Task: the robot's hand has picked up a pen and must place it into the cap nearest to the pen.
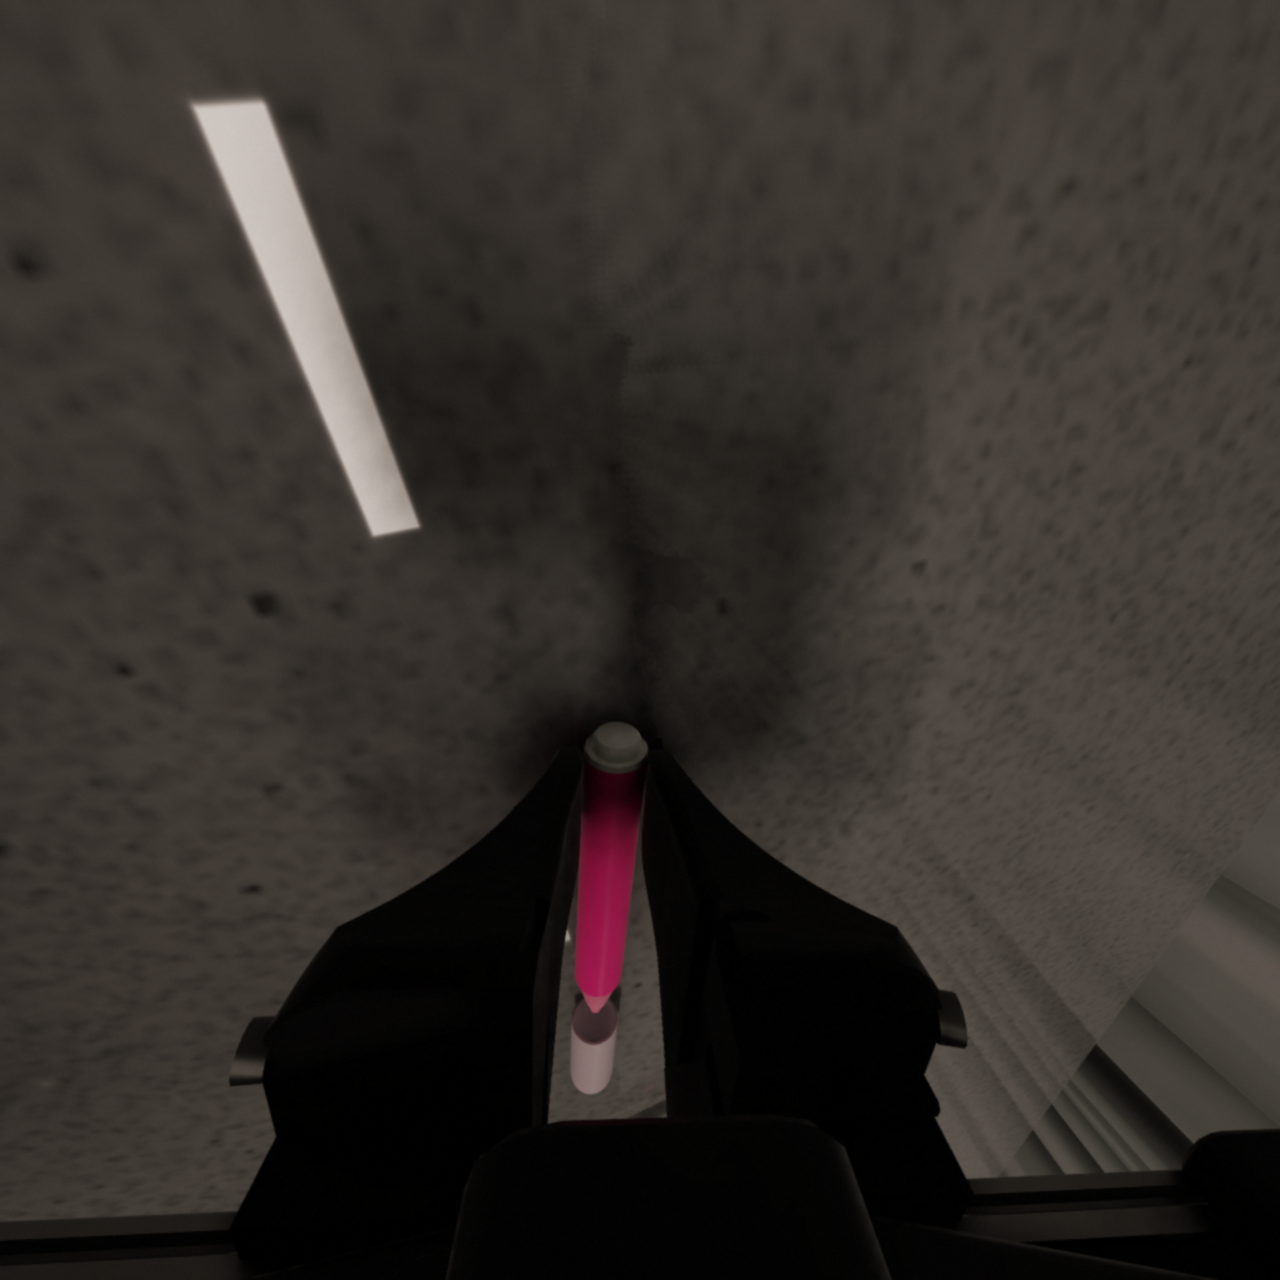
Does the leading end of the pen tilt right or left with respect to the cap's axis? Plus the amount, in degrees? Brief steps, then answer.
Leading end at (595, 1008)
50 mm back along its center line: (602, 918)
If it were straight, that would be at (601, 918)
The difference has a component of 1.4 px right
At about 3.29 px/mm, that's 1.4 / 3.29 = 0.4 mm
Its back end leans asin(0.4 / 50) = 0° that way
=> 0 degrees
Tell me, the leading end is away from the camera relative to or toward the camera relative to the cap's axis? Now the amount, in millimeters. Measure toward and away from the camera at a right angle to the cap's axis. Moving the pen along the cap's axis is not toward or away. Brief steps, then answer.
Leading end at (595, 1008), cap at (594, 1017)
Gap along the axis ≈ 1.3 mm
Pushed straight in, it lands at (595, 1010)
Its miss has a component of 6.5 px away from the camera
Scale that way ≈ 3.29 px/mm
Offset = 6.5 / 3.29 = 2.0 mm
=> away, 2.0 mm
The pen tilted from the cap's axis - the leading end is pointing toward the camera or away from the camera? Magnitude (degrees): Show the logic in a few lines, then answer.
If it were straight, the pen would be seen about 26° from end-on
It's seen about 26° from end-on
Its back end leans 26 - 26 = 0°
=> 0 degrees
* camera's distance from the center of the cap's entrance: 21.2 cm
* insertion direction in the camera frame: [-0.08, 0.89, 0.44]
